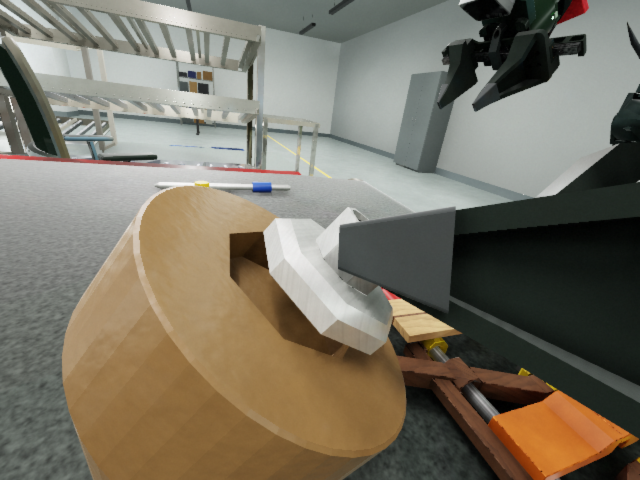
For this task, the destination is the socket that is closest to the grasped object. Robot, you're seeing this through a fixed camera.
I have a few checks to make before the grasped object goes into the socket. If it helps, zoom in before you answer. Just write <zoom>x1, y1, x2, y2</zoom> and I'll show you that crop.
<zoom>170, 120, 530, 480</zoom>
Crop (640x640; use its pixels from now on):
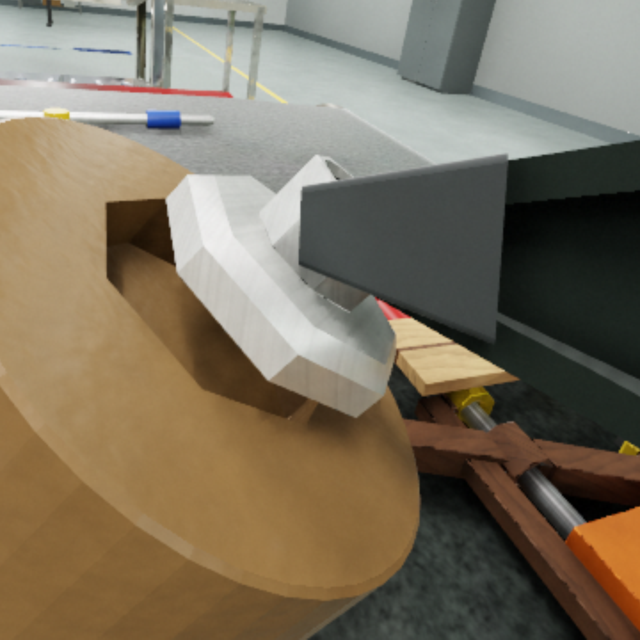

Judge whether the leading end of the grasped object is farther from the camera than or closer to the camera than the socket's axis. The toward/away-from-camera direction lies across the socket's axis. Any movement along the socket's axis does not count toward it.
closer

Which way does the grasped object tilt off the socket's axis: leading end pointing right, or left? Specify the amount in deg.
left, 2°

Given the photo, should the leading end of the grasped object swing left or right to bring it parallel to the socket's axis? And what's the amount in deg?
right, 2°
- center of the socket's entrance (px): [224, 294]
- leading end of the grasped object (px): [273, 291]
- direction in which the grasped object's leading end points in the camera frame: [-0.67, 0.68, 0.28]
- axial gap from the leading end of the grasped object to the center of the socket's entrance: 8.1 mm
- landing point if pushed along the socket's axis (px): [244, 321]
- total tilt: 2°
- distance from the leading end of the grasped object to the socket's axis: 6.4 mm
